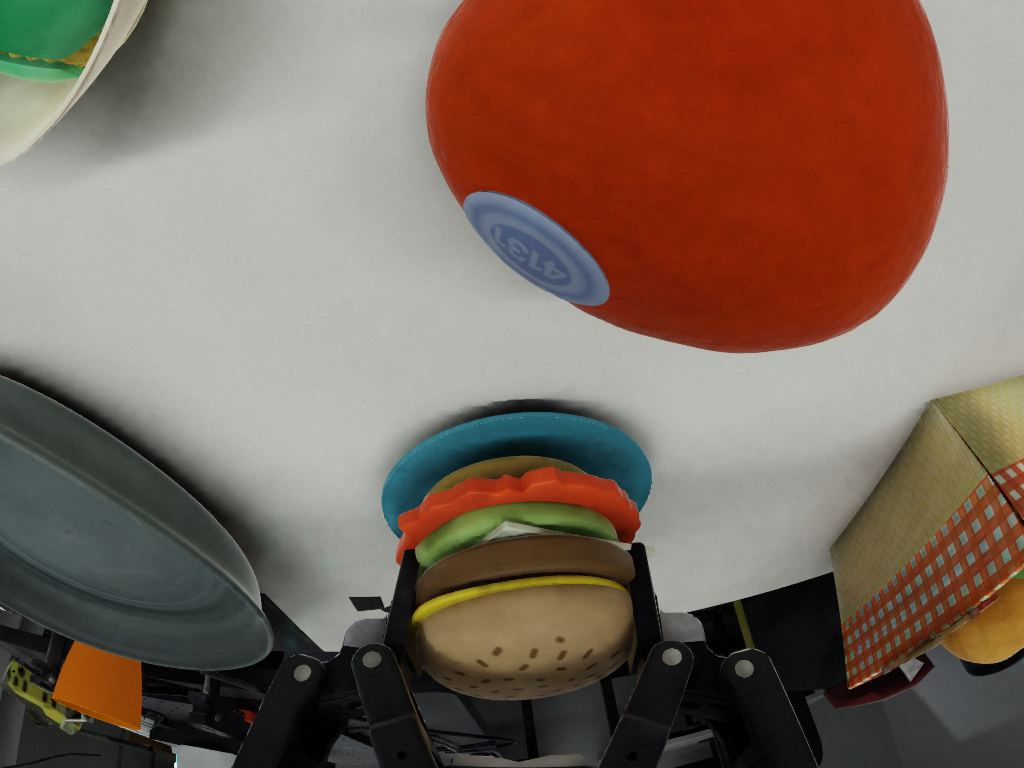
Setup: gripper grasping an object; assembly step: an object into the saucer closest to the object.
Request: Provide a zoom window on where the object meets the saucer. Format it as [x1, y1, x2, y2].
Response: [310, 230, 840, 760]
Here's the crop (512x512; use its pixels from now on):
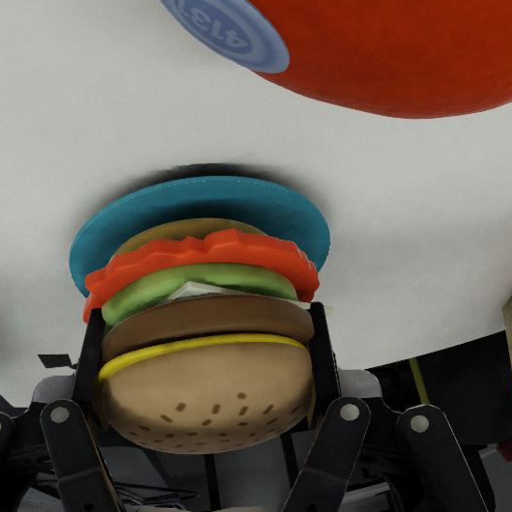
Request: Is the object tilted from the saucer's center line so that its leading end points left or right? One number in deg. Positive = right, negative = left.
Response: 0
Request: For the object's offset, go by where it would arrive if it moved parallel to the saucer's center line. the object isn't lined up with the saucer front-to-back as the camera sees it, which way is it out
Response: forward, toward the camera
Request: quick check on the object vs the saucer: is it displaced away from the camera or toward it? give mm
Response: toward the camera, 7.9 mm
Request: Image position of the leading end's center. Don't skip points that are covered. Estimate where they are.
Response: (193, 265)
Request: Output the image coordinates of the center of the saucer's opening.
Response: (204, 268)
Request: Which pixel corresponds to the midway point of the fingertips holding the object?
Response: (207, 311)
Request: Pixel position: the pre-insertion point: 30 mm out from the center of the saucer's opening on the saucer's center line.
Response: (214, 340)
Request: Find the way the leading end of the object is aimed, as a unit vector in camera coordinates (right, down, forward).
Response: [-0.10, -0.69, 0.72]
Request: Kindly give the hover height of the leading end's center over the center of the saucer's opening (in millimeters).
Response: 3.2
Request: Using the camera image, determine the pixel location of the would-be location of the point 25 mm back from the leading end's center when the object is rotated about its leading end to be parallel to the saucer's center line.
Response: (201, 327)
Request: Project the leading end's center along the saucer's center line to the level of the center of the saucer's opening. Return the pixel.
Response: (192, 258)
